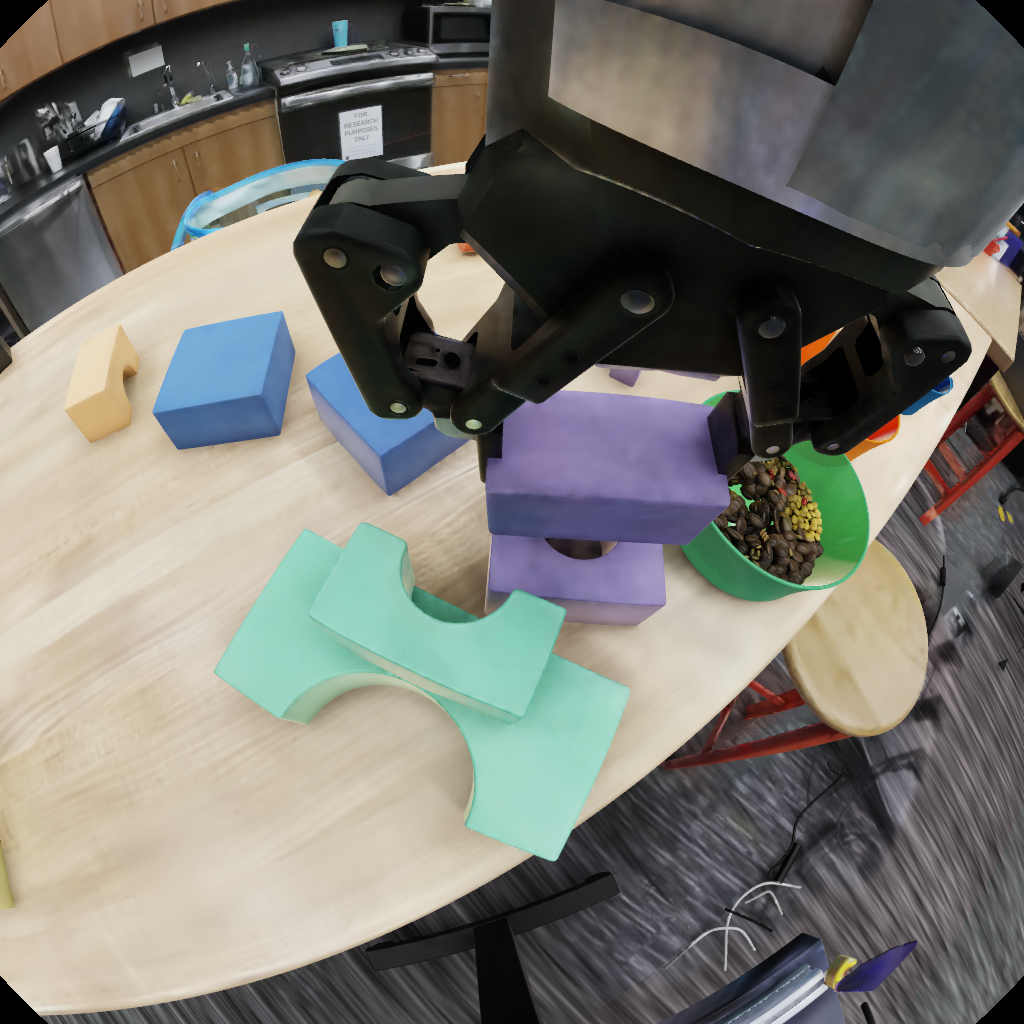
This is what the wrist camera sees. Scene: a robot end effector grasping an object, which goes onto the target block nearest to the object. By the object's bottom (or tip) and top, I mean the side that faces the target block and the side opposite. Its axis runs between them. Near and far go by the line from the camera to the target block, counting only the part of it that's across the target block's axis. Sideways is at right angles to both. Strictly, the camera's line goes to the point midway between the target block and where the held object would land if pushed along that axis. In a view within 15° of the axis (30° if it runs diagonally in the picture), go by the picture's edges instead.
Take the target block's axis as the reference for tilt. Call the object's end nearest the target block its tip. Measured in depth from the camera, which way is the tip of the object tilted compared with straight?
Away from the camera
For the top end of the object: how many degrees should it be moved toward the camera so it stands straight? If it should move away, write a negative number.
-6.5°
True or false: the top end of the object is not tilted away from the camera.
True
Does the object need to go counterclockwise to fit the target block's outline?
No
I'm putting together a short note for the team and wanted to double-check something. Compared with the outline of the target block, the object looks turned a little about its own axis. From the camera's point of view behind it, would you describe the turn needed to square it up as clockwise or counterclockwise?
Clockwise
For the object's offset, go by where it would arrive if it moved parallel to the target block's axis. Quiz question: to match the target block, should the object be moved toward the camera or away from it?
Away from it
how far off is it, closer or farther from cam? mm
closer, 6 mm
